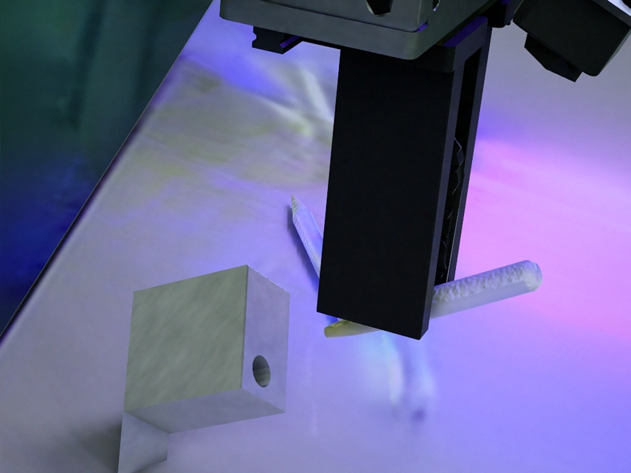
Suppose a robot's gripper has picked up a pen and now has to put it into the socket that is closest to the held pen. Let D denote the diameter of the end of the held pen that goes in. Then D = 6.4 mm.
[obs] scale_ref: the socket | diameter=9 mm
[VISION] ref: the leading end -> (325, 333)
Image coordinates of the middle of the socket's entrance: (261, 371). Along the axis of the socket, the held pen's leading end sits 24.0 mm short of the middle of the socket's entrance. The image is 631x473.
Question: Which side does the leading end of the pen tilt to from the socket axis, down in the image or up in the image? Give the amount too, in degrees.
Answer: 3° down
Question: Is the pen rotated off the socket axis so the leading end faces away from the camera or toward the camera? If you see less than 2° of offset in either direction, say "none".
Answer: none
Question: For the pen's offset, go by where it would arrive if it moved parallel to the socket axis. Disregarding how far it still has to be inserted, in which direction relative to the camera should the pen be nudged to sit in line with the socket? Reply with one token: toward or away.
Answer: away
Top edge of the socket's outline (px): (258, 355)
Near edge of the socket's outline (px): (252, 373)
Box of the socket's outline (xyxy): [252, 355, 270, 387]
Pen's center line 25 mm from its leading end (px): (405, 311)
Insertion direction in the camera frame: [-0.85, 0.21, 0.49]
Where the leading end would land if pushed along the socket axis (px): (251, 348)
